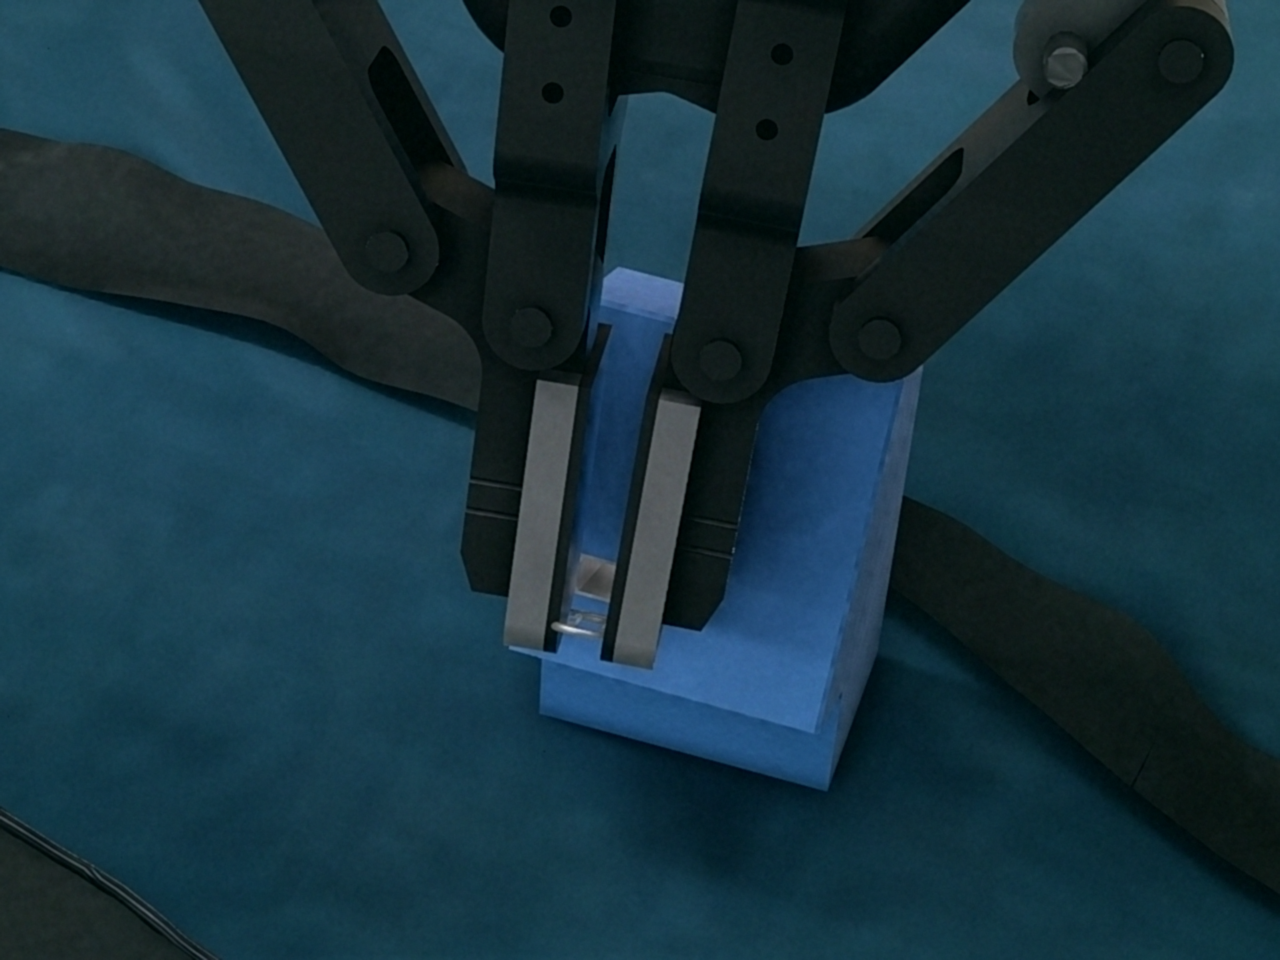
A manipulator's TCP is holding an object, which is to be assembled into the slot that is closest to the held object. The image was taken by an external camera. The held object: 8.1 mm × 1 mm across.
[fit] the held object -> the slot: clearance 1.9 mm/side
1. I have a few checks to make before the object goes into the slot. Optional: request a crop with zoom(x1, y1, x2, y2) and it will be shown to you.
zoom(480, 540, 690, 750)
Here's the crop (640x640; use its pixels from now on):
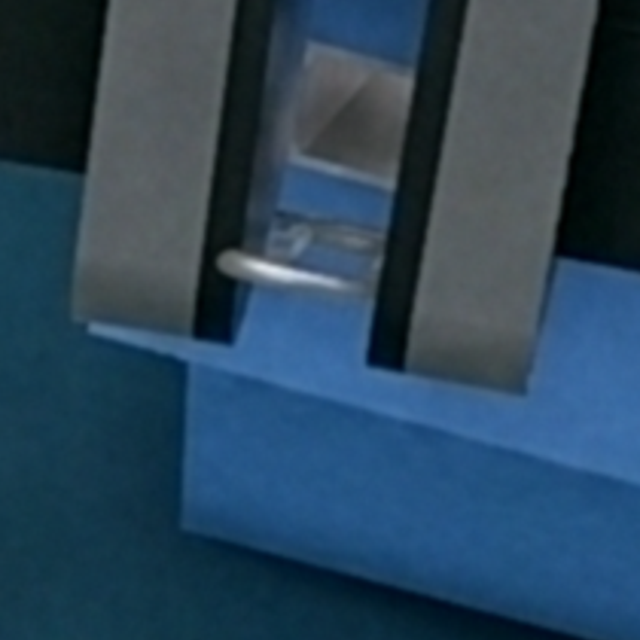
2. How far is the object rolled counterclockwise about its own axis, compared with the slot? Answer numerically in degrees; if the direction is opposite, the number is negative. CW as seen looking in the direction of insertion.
3
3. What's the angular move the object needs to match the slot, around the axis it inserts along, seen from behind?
3 degrees clockwise
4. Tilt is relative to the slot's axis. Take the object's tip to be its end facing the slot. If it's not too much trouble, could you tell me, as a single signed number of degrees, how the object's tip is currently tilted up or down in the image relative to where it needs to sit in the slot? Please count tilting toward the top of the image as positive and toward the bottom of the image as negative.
-12°
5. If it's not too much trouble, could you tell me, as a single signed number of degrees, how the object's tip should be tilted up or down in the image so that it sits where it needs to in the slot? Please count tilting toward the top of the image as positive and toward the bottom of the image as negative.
+12°
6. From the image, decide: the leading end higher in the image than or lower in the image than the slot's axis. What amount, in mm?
2 mm lower
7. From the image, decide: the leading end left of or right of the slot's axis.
Left
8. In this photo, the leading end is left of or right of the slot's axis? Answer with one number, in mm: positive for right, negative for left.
-1
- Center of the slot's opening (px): (421, 134)
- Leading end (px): (350, 232)
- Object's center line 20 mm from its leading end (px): (318, 263)
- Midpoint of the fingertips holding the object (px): (350, 112)
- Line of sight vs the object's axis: 5°
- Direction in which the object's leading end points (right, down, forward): [0.05, -0.02, 1.00]
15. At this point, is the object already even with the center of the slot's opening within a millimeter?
No
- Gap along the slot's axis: 11 mm
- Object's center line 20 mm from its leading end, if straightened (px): (242, 361)
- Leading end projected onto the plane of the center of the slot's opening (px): (404, 167)
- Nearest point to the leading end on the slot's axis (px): (367, 199)
